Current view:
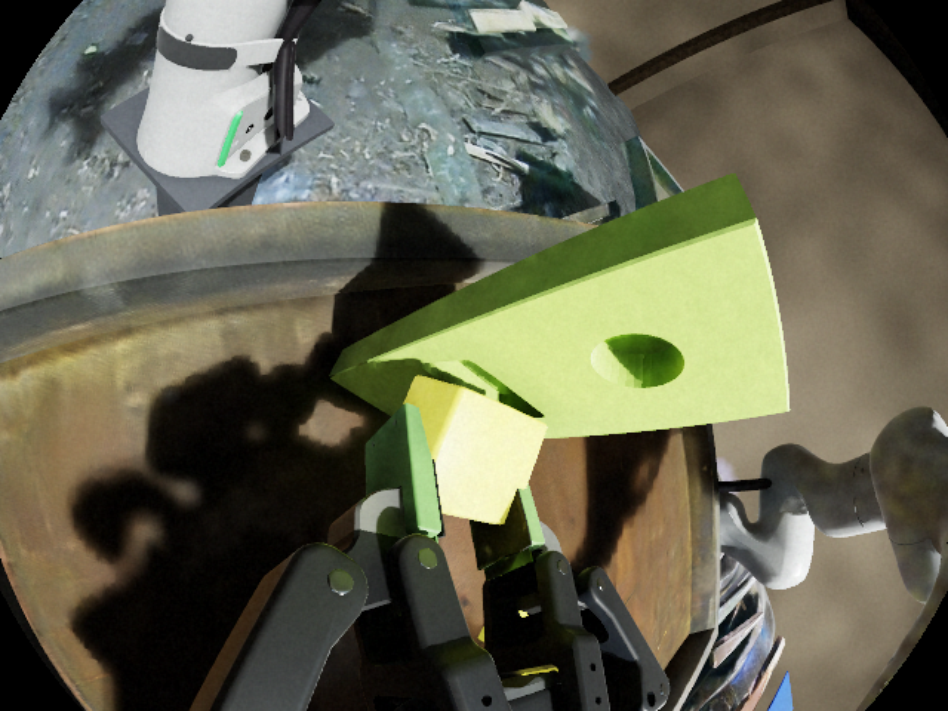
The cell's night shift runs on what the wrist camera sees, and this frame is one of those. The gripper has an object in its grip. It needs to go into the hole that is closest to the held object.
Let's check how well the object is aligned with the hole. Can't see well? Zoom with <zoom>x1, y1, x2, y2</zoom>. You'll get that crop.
<zoom>340, 250, 610, 520</zoom>
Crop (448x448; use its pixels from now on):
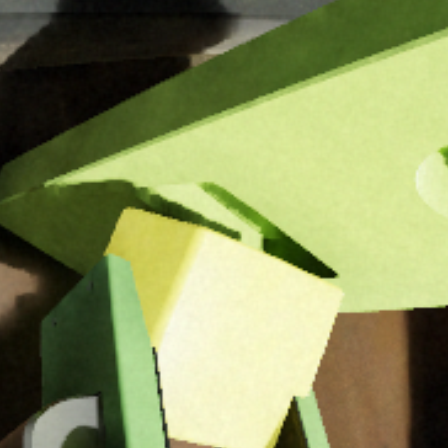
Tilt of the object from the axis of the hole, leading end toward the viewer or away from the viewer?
Toward
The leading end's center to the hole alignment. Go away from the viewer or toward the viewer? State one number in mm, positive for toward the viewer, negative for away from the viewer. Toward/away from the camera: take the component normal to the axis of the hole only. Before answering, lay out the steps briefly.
Leading end at [237, 248], hole at [236, 235]
Gap along the axis ≈ 5.2 mm
Pushed straight in, it lands at [245, 222]
Its miss has a component of 15.0 px toward the viewer
Scale that way ≈ 2.28 px/mm
Offset = 15.0 / 2.28 = 6.6 mm
So: -6.6
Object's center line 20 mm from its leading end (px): [200, 354]
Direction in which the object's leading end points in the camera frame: [0.33, -0.92, 0.21]
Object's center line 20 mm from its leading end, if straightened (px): [203, 353]
